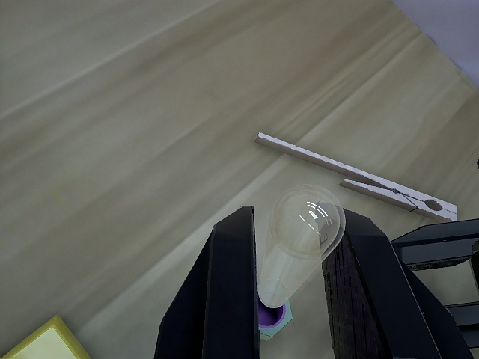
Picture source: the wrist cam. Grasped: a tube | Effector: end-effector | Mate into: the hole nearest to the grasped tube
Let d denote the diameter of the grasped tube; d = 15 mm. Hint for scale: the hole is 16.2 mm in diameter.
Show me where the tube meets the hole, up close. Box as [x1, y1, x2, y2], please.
[220, 230, 340, 350]
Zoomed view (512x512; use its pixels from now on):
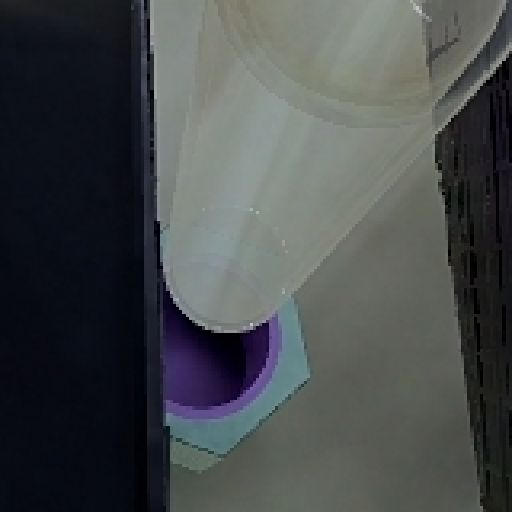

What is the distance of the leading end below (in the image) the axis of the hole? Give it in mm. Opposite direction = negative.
-7

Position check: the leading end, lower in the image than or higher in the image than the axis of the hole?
higher

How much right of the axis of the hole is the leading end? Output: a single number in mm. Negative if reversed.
+3

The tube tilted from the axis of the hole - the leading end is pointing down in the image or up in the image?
up

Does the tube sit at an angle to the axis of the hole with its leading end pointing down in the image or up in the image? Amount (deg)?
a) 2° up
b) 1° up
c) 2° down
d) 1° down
a

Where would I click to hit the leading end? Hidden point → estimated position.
[228, 265]

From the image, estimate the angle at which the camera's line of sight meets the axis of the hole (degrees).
6°

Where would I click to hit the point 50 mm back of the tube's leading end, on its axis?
[252, 215]

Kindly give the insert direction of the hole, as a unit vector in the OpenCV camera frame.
[0.01, 0.38, 0.93]

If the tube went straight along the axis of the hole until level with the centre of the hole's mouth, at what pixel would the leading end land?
[226, 269]

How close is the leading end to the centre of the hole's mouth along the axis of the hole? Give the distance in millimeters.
Hard to tell when looking along the axis: probably 0 to 15 mm. A look from the side would settle it.

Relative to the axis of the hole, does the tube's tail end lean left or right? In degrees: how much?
left, 1°

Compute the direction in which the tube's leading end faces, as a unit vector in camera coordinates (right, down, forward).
[0.03, 0.34, 0.94]

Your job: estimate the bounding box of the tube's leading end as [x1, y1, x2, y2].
[164, 200, 292, 332]

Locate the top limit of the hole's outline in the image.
[198, 262]

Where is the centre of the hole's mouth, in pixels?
[199, 334]

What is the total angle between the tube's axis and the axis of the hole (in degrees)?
3°
